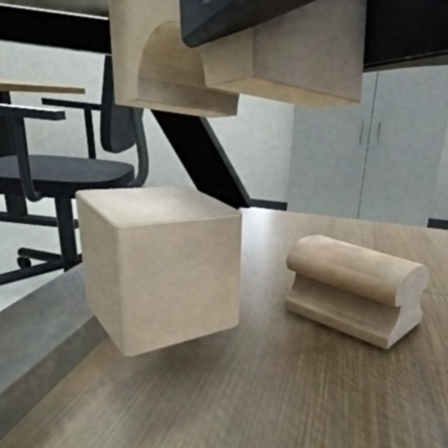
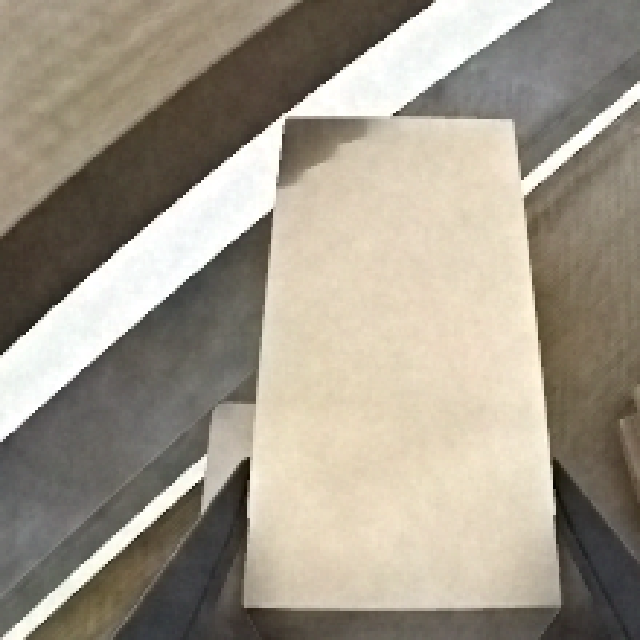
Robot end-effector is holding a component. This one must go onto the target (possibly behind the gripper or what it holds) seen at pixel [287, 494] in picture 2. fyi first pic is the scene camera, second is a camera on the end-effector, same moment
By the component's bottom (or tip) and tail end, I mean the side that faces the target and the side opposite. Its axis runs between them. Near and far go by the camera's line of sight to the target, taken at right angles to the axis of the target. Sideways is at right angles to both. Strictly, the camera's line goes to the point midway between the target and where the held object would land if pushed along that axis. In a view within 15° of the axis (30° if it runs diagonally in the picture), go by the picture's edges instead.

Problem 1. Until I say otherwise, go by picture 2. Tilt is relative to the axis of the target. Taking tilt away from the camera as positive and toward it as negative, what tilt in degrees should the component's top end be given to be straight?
-7°
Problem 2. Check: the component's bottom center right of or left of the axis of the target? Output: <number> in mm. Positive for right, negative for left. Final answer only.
+17.3
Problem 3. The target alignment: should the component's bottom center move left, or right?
Left
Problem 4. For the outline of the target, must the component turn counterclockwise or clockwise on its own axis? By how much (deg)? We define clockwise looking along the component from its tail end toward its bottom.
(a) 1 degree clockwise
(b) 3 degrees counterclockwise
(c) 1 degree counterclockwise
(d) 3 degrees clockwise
d
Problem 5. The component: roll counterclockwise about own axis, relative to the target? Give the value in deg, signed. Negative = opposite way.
+3
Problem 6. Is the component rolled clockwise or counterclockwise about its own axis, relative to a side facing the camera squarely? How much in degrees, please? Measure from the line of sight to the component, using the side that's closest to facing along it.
2 degrees counterclockwise
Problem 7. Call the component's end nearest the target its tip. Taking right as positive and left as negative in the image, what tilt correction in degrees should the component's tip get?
6°
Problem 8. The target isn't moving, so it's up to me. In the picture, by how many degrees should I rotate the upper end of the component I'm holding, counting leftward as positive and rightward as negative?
6°
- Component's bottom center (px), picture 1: (226, 104)
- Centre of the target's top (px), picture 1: (159, 201)
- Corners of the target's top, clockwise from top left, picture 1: (70, 189), (189, 185), (249, 213), (115, 225)
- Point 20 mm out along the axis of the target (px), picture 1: (156, 108)
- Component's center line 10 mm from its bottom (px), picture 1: (225, 59)
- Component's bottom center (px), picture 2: (395, 440)
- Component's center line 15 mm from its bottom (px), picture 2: (397, 385)
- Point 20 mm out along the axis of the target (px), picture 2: (264, 459)
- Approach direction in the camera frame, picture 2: [0.02, 0.38, 0.92]
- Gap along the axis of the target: 22.3 mm
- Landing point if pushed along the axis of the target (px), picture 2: (401, 482)
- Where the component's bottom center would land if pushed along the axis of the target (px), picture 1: (224, 195)
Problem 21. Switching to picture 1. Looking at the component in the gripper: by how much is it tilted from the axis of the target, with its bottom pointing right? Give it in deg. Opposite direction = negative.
+1
